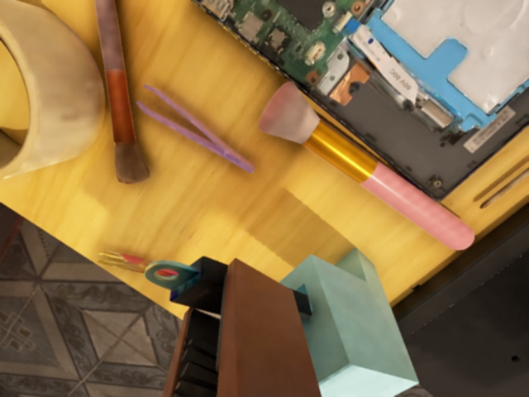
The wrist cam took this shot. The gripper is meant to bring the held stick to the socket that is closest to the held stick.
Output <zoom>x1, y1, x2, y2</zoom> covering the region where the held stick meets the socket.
<zoom>120, 180, 330, 390</zoom>
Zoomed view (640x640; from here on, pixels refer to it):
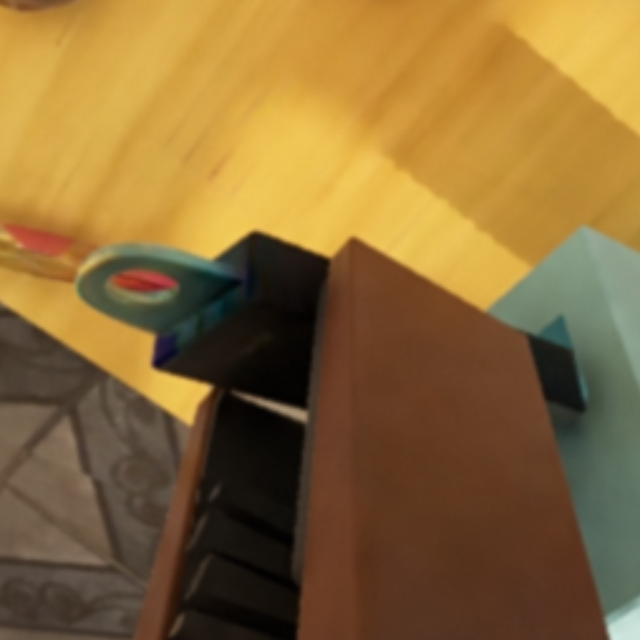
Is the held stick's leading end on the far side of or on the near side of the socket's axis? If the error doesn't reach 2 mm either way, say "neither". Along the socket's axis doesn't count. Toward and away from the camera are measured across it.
Near side
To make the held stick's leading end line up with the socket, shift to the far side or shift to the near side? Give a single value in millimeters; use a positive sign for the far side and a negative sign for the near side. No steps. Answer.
4.5
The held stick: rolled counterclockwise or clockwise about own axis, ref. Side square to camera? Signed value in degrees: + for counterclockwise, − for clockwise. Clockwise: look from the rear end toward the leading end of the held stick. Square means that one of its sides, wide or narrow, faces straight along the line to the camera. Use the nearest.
36
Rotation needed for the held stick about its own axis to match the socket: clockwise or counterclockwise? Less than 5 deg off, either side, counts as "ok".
Counterclockwise
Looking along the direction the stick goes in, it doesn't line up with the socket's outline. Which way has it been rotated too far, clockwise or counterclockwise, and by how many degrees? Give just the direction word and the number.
clockwise 7
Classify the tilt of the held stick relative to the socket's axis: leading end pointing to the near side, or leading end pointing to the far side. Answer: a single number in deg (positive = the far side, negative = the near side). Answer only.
2
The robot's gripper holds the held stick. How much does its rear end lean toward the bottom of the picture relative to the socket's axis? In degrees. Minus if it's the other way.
0
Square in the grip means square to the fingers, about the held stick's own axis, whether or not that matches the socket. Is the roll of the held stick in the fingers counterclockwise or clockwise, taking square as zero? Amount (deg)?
11 deg clockwise
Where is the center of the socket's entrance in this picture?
(520, 397)
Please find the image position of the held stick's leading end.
(536, 408)
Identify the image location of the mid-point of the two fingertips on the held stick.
(360, 377)
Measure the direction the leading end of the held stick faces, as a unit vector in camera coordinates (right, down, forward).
[0.75, 0.43, 0.50]
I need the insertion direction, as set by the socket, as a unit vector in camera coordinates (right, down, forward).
[0.76, 0.43, 0.48]
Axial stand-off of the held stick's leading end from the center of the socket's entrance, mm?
0.4 mm
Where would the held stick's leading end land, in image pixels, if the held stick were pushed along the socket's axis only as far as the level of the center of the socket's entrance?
(538, 408)
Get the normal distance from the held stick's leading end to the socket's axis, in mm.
4.5
